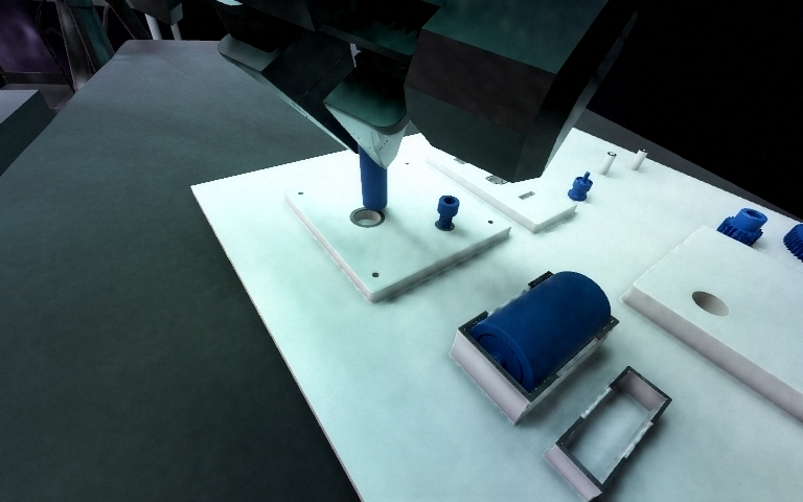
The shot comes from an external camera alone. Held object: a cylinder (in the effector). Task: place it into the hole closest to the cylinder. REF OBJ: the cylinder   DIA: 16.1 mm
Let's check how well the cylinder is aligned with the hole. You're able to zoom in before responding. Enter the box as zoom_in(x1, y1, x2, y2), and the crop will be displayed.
zoom_in(320, 130, 440, 250)
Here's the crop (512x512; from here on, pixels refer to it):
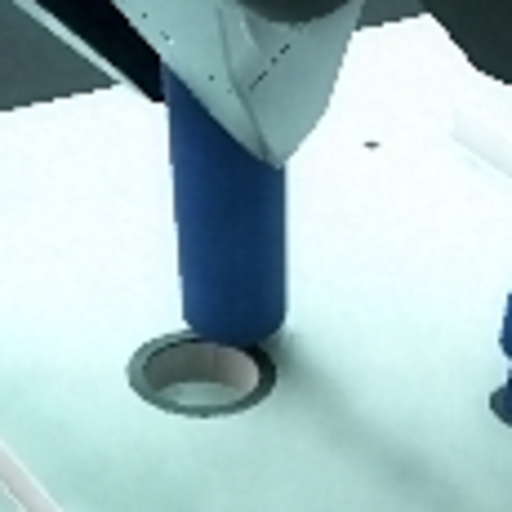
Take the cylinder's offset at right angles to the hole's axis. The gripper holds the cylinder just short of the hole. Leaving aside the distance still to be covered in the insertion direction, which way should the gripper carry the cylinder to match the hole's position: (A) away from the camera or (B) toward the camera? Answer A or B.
B
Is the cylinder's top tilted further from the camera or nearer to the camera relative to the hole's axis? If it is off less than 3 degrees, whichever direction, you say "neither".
Nearer
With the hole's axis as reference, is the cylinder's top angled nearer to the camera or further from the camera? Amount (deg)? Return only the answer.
Nearer, 13 degrees
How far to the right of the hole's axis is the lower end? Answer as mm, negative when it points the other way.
+4.6
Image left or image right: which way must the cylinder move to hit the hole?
Image left
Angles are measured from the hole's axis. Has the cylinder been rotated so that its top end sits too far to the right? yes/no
no
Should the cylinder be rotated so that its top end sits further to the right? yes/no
yes
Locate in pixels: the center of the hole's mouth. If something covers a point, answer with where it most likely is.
(201, 371)
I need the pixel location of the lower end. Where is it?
(234, 309)
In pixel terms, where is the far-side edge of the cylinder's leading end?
(235, 271)
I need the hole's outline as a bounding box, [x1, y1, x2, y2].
[143, 338, 259, 406]
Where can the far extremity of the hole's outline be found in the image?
(203, 338)
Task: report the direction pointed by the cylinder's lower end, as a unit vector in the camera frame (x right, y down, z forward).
[-0.04, 0.59, 0.81]
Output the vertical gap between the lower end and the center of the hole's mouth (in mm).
4.7 mm
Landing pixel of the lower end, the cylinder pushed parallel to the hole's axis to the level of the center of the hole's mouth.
(233, 335)
